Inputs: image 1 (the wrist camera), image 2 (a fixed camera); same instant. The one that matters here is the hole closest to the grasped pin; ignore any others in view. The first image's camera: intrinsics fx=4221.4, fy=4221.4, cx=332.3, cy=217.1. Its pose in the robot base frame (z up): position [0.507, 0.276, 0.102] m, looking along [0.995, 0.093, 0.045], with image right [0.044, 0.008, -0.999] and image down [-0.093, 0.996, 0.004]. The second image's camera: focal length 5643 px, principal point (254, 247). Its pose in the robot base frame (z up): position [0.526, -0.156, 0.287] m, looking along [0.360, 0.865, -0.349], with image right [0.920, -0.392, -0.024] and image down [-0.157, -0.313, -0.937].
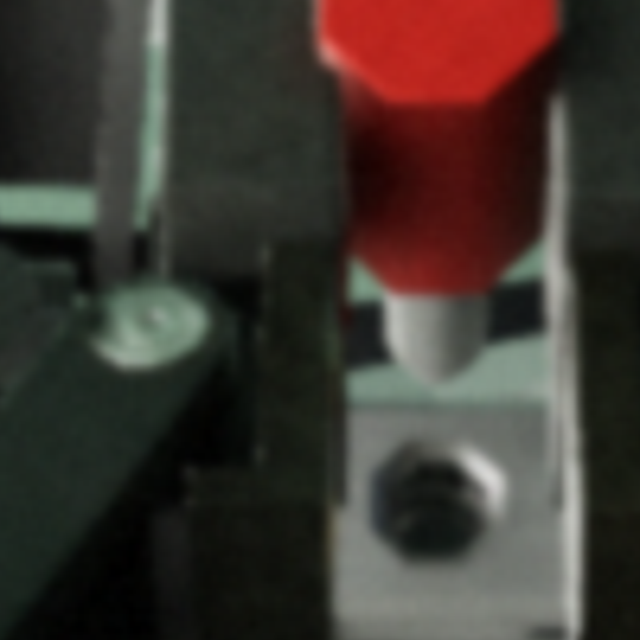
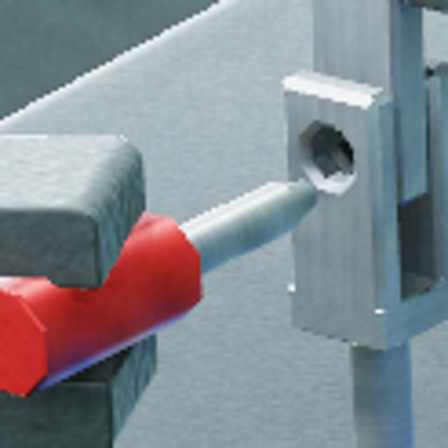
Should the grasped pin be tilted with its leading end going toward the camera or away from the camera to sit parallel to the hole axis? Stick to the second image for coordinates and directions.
Toward
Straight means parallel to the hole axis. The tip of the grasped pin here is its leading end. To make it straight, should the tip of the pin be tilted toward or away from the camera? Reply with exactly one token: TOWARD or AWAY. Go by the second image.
TOWARD
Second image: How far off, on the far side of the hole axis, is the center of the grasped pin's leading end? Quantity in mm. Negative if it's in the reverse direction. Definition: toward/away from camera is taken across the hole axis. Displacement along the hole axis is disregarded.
-4.3
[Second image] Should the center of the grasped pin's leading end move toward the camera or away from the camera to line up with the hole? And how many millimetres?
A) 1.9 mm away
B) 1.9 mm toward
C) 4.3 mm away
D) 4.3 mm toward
C
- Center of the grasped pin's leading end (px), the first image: (437, 363)
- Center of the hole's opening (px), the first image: (435, 502)
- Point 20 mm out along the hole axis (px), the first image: (439, 385)
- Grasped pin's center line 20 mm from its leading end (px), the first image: (437, 212)
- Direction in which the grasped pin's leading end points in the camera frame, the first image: [0.02, 0.39, 0.92]
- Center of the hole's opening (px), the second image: (328, 156)
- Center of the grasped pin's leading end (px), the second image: (308, 194)
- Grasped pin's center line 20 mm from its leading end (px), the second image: (173, 259)
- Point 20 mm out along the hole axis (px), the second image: (188, 219)
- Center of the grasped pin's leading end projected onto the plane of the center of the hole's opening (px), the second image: (367, 167)
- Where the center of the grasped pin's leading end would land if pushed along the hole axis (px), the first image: (435, 413)
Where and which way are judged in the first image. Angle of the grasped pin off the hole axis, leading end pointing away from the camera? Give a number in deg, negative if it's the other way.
-2.5
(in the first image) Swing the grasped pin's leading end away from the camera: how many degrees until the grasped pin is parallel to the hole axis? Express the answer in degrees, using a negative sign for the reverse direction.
2.5
